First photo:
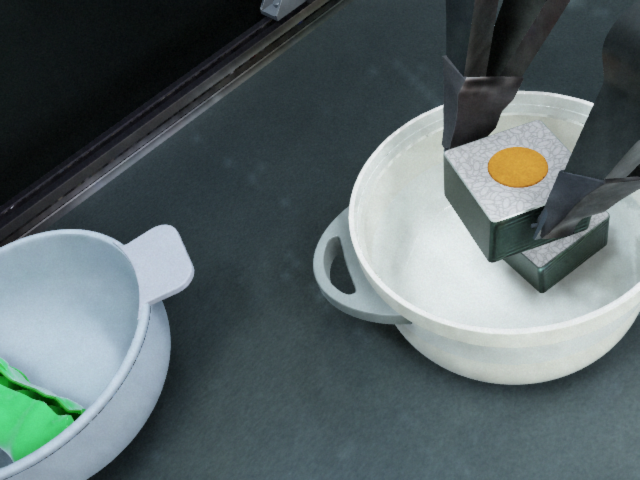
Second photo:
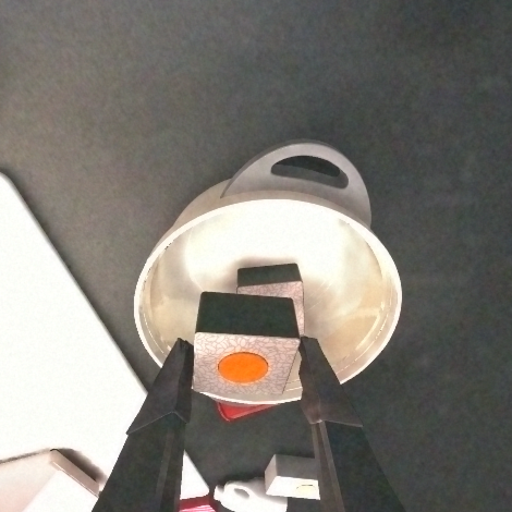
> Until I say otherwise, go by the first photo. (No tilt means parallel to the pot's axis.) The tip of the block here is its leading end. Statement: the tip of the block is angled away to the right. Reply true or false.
false
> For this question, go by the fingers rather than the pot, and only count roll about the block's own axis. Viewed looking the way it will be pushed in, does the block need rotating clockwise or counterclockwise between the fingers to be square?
counterclockwise
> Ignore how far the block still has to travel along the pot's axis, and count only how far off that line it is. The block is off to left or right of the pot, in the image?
Right
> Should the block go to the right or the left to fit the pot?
It should go to the left.
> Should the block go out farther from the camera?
Yes
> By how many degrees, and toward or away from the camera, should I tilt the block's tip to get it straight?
3.1 degrees, away from the camera.
